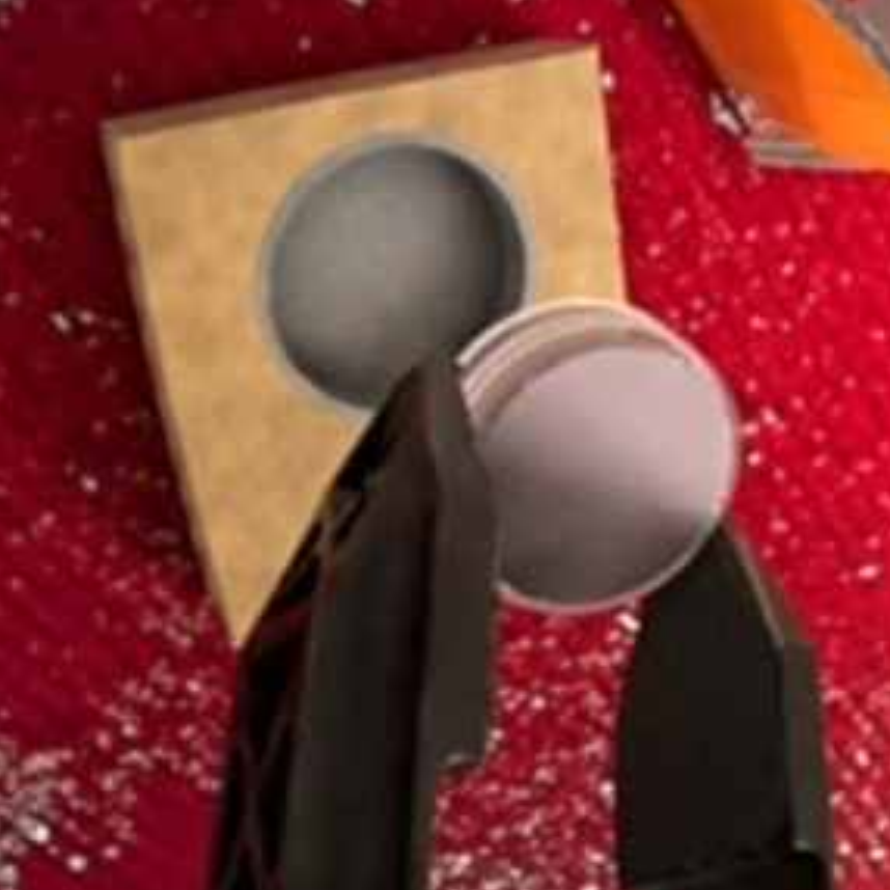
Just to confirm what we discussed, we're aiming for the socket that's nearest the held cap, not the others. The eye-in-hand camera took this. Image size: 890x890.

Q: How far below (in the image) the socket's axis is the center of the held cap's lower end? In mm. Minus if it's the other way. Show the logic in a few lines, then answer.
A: Leading end at (562, 436), socket at (401, 281)
Gap along the axis ≈ 36.1 mm
Pushed straight in, it lands at (460, 358)
Its miss has a component of 85.5 px down in the image
Scale that way ≈ 6.34 px/mm
Offset = 85.5 / 6.34 = 13.5 mm
So: 13.5

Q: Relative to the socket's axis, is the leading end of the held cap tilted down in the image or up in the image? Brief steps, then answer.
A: Leading end at (562, 436)
10 mm back along its center line: (592, 469)
If it were straight, that would be at (598, 463)
The difference has a component of 5.6 px down in the image
At about 7.49 px/mm, that's 5.6 / 7.49 = 0.7 mm
Its tail end leans asin(0.7 / 10) = 4° that way, so its leading end points up in the image
So: up
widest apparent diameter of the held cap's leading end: 294 px
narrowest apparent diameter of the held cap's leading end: 246 px
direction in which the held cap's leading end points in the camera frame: [-0.42, -0.24, 0.88]
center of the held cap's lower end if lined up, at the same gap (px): (493, 346)
